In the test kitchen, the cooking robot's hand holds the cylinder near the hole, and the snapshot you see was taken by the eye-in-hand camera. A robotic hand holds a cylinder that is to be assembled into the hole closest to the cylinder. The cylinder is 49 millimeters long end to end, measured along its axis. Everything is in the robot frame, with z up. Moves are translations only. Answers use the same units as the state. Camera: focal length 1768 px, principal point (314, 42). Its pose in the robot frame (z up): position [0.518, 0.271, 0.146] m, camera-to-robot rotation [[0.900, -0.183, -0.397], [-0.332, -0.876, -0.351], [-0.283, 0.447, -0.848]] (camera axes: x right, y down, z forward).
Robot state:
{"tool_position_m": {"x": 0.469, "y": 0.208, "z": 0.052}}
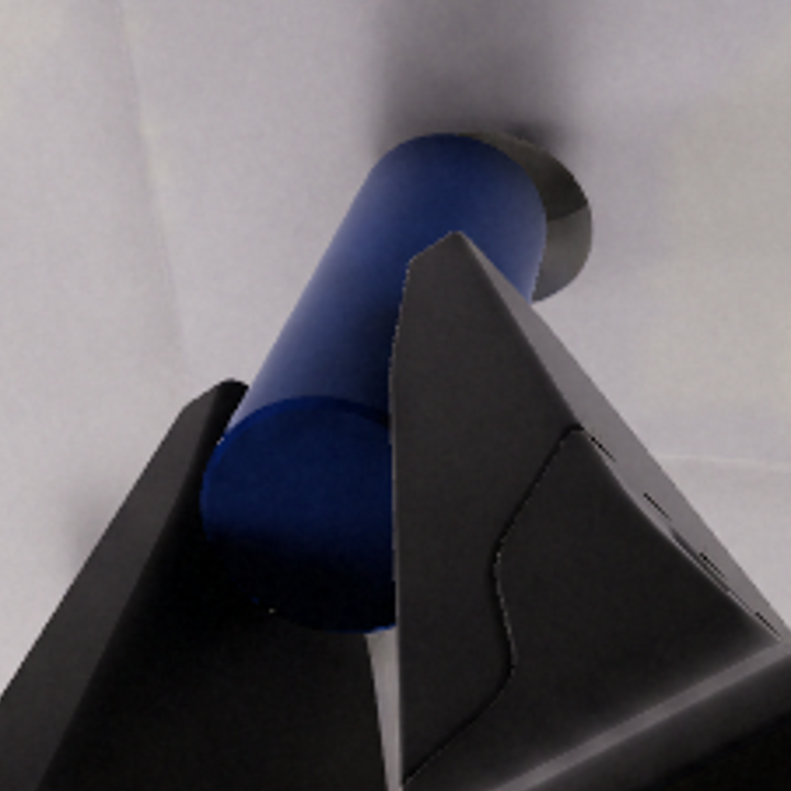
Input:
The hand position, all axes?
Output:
{"x": 0.469, "y": 0.208, "z": 0.052}
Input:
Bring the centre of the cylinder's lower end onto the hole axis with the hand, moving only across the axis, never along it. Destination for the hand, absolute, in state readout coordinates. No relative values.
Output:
{"x": 0.471, "y": 0.206, "z": 0.052}
